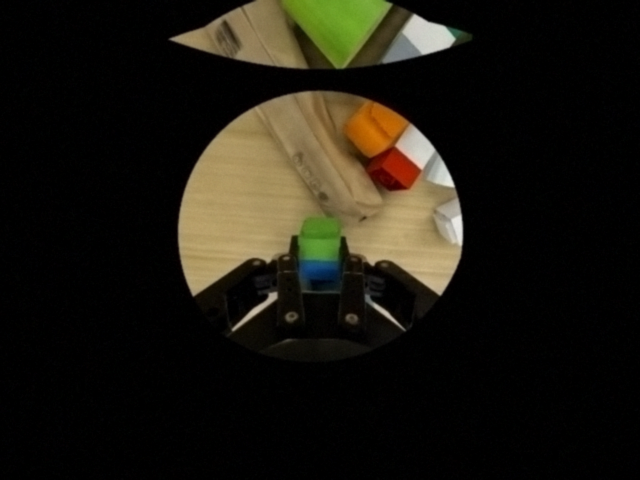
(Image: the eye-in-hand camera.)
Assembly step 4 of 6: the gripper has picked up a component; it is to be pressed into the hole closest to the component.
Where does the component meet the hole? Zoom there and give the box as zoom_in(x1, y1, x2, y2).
zoom_in(260, 200, 390, 330)
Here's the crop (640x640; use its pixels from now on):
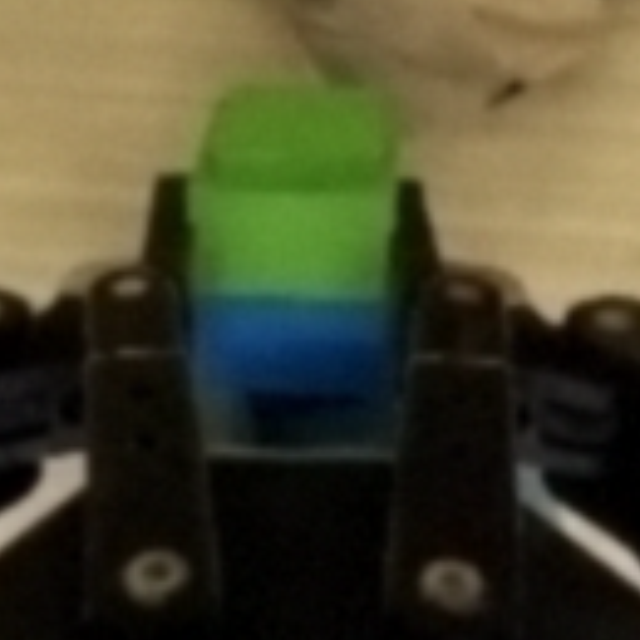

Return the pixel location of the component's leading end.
(301, 336)

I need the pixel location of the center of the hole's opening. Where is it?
(317, 386)

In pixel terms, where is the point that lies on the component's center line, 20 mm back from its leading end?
(300, 241)

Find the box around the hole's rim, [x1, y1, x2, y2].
[228, 322, 414, 460]

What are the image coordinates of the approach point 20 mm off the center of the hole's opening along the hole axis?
(293, 295)

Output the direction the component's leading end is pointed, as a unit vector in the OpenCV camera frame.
[0.01, 0.87, 0.49]

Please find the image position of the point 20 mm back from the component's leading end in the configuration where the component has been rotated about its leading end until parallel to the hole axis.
(275, 240)

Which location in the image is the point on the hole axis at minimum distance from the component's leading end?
(303, 334)

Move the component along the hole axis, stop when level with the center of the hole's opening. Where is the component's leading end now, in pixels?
(314, 388)

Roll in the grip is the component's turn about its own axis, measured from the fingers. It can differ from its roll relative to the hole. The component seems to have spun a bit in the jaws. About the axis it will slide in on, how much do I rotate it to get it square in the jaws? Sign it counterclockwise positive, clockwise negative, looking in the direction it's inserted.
6°

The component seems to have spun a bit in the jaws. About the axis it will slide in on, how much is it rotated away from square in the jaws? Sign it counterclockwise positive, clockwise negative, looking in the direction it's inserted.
-6°

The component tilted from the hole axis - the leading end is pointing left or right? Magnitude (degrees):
11 degrees left

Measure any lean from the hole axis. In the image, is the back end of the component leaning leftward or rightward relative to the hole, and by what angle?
Rightward, 11°

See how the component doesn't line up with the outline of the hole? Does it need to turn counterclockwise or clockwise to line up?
counterclockwise

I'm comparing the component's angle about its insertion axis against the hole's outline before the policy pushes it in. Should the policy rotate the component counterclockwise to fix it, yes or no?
Yes.
